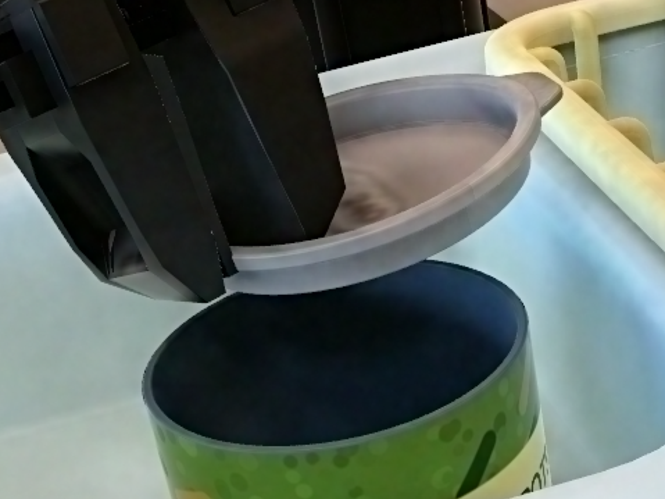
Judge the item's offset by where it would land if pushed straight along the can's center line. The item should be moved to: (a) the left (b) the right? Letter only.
a
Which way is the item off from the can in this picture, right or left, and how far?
Right, 9 mm
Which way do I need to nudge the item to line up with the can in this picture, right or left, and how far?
Left, 9 mm
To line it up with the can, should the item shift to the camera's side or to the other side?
the camera's side
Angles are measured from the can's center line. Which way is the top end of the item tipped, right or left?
It's tipped left.
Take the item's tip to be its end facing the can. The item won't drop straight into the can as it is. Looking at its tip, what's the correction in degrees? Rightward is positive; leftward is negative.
-7°
